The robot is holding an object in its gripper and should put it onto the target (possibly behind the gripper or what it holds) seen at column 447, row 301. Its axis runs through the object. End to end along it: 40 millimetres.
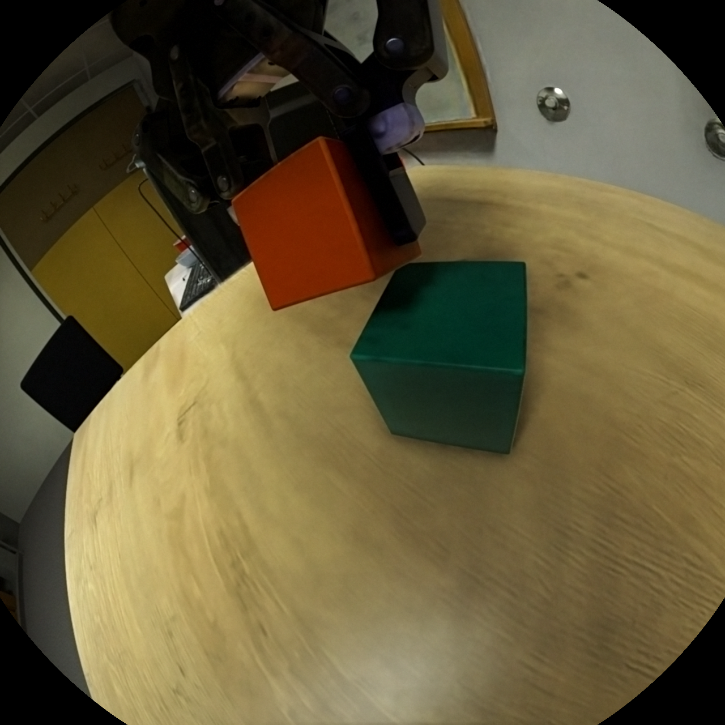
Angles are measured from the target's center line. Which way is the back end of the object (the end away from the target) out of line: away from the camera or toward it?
Away from the camera
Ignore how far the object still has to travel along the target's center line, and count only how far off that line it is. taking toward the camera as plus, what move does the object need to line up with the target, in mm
+11.8 mm
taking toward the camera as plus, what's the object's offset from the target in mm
-11.8 mm
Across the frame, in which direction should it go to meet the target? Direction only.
right
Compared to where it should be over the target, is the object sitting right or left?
left
